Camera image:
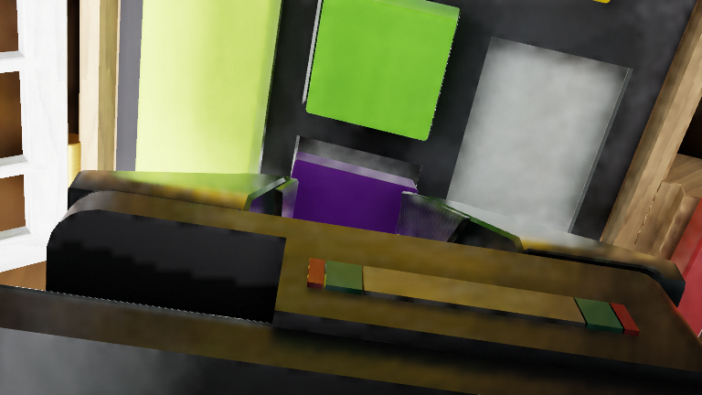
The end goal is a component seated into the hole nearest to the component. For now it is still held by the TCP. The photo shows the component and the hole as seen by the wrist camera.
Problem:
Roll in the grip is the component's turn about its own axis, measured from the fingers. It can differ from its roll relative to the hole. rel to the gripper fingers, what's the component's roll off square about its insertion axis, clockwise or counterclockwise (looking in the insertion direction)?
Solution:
clockwise
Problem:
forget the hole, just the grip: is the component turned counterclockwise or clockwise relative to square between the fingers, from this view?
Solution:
clockwise
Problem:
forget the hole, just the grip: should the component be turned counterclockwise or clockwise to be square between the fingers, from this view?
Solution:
counterclockwise
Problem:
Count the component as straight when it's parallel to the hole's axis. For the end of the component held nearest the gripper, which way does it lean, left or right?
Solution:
right
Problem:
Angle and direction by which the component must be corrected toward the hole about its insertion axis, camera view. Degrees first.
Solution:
3° counterclockwise
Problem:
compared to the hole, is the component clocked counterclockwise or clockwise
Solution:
clockwise
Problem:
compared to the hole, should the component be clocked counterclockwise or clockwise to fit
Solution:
counterclockwise
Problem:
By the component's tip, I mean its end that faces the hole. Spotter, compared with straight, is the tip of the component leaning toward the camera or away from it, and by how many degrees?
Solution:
Away from the camera, 18°
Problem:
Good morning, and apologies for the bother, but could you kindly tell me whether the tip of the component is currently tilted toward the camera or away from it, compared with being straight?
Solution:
Away
